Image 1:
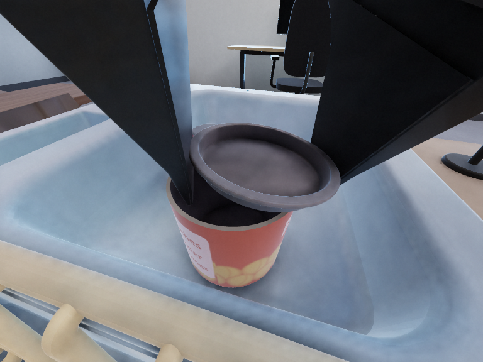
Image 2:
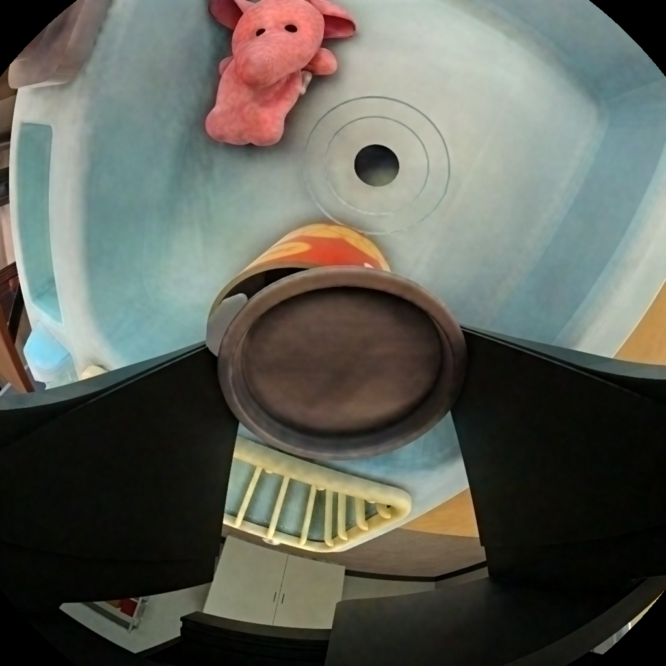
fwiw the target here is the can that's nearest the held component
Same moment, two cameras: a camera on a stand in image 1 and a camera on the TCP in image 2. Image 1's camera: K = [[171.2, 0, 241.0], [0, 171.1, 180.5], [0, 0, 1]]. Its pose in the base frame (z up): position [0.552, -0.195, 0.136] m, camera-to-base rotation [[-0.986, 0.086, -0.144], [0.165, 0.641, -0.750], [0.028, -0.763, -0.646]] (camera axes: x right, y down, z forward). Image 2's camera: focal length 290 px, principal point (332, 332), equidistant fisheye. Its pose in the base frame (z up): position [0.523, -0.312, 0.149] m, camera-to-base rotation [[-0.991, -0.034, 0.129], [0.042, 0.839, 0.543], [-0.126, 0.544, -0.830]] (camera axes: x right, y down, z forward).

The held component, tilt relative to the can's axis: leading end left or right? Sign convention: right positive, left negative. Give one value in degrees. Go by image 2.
-8
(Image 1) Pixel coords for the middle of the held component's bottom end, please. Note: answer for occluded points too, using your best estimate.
(261, 166)
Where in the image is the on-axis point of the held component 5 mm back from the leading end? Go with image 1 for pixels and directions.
(263, 157)
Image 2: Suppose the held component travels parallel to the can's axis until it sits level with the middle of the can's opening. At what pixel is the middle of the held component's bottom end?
(344, 361)
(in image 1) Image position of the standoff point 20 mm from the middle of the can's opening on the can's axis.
(234, 138)
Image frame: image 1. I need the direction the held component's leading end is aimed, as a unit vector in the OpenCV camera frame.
[-0.17, 0.77, 0.61]
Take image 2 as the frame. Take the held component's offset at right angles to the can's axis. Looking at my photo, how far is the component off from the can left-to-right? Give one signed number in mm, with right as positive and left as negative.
+13 mm
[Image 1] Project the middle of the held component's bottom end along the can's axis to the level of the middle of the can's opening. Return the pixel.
(260, 173)
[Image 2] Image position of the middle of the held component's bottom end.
(342, 371)
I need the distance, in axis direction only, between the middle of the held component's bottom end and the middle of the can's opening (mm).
4 mm
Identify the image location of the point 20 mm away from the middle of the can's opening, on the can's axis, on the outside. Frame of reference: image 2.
(283, 410)
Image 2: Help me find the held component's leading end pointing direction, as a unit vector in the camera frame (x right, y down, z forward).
[-0.02, -0.54, 0.84]
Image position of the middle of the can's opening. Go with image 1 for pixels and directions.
(234, 176)
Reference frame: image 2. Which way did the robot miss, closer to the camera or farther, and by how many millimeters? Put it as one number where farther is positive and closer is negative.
-4 mm
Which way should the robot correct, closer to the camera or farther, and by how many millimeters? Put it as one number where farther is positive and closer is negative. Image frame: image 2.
+4 mm
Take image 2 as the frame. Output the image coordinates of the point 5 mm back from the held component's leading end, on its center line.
(343, 383)
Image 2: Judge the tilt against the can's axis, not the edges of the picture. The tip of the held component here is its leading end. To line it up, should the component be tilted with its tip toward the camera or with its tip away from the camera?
Tilt it 3° with its tip toward the camera.
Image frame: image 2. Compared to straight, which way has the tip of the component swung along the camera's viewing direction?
Away from the camera
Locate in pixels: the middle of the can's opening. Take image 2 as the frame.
(300, 360)
